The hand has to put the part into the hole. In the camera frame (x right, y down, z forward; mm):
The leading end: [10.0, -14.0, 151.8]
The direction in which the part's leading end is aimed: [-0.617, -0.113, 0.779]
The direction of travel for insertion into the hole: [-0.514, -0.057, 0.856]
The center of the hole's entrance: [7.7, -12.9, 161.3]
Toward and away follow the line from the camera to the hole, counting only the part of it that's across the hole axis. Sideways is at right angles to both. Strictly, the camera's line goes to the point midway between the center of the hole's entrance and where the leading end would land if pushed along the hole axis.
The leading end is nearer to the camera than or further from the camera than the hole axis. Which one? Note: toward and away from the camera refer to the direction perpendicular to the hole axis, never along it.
nearer
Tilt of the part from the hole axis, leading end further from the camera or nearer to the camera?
nearer
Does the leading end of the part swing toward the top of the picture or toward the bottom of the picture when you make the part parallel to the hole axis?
down
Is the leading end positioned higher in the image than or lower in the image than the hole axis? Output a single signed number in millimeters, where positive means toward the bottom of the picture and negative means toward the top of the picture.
-2
